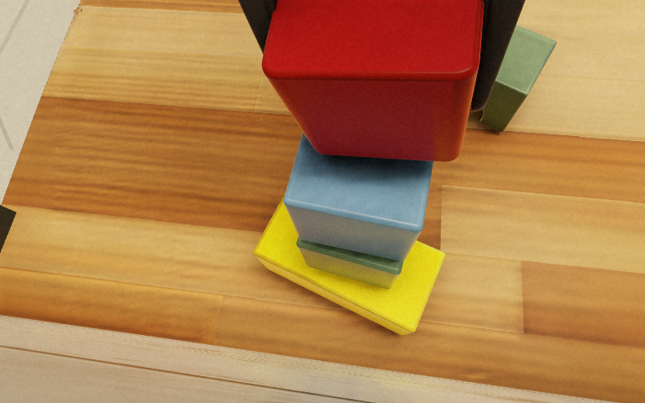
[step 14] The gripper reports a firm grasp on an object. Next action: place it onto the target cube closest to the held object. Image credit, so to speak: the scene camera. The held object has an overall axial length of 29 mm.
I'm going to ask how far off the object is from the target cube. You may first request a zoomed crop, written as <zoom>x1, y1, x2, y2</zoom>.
<zoom>210, 0, 550, 340</zoom>
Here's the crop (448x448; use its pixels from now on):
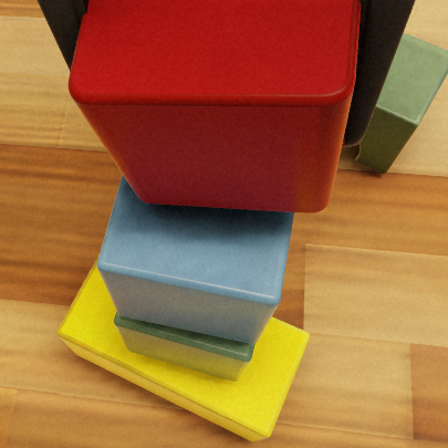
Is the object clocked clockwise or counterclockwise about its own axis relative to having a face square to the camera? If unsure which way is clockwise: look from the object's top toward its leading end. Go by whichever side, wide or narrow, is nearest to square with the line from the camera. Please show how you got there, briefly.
Across its leading end, its midline runs from (148, 121) to (337, 124)
Square to the camera, that would run from (147, 141) to (335, 102)
So it's rolled about 15° clockwise
So: clockwise
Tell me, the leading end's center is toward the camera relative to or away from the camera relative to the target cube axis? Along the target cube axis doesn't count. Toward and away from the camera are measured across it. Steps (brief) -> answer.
Leading end at (238, 122), target cube at (203, 201)
Gap along the axis ≈ 5.9 mm
Pushed straight on, it lands at (235, 143)
Its miss has a component of 60.4 px away from the camera
Scale that way ≈ 5.37 px/mm
Offset = 60.4 / 5.37 = 11.2 mm
So: away
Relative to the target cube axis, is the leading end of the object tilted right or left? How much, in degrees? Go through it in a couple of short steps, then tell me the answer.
Leading end at (238, 122)
20 mm back along its center line: (224, 37)
If it were straight, that would be at (252, 24)
The difference has a component of 26.5 px left
At about 8.3 px/mm, that's 26.5 / 8.3 = 3.2 mm
Its top leans asin(3.2 / 20) = 9° that way, so its leading end points right
So: 9° right
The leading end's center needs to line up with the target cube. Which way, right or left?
left
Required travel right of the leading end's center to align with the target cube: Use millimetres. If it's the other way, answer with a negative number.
-4.0
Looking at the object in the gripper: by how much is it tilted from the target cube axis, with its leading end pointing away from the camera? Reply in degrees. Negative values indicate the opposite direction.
6
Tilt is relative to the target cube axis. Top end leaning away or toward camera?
toward
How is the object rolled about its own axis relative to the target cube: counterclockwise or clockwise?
counterclockwise
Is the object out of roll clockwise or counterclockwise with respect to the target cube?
counterclockwise
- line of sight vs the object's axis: 31°
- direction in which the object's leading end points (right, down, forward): [0.24, 0.27, 0.93]
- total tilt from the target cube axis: 11°
